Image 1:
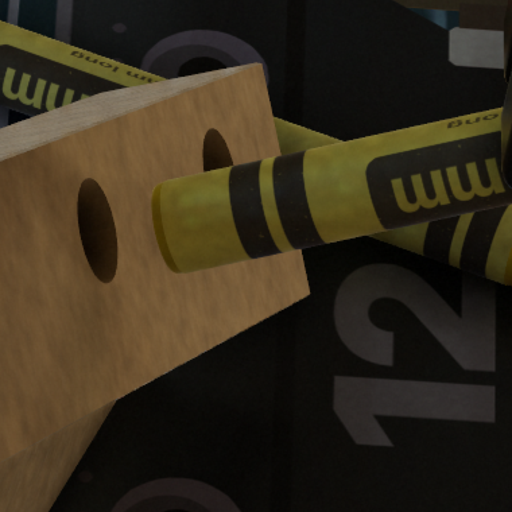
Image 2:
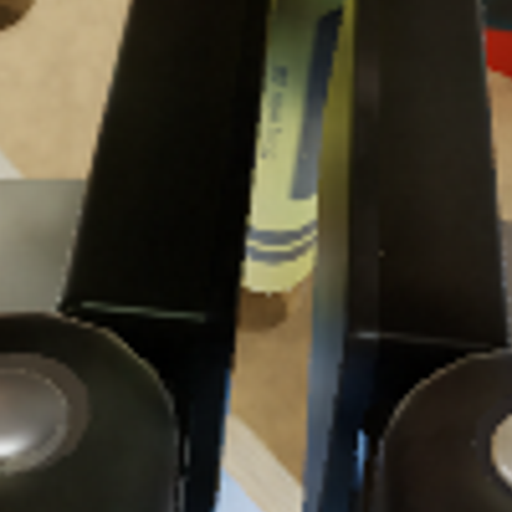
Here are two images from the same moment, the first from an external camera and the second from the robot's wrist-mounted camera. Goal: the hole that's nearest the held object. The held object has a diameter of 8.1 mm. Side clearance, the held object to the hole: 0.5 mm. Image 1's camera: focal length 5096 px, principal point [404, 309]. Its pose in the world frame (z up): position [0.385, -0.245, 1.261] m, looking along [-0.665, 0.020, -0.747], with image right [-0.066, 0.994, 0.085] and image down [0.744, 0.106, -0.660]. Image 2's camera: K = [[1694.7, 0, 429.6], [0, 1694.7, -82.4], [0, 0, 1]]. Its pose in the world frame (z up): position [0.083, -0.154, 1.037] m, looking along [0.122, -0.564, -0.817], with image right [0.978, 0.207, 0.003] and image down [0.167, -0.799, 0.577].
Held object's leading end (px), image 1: [165, 229]
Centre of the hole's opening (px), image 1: [97, 230]
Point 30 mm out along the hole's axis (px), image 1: [428, 169]
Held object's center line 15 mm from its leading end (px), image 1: [331, 193]
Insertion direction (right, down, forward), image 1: [-0.94, 0.17, 0.28]
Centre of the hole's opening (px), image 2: [252, 278]
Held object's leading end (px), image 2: [268, 248]
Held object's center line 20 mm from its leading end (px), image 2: [282, 147]
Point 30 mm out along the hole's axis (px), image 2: [295, 141]
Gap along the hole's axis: 0.006 m
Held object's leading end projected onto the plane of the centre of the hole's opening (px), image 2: [260, 271]
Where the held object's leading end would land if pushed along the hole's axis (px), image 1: [100, 241]
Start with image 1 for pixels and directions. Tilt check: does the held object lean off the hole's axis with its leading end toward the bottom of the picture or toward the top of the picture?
Down
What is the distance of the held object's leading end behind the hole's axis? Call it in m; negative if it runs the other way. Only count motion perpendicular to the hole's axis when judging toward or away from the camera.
0.000
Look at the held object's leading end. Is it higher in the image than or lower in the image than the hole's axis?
Lower
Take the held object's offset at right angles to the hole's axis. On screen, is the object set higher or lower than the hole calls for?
lower
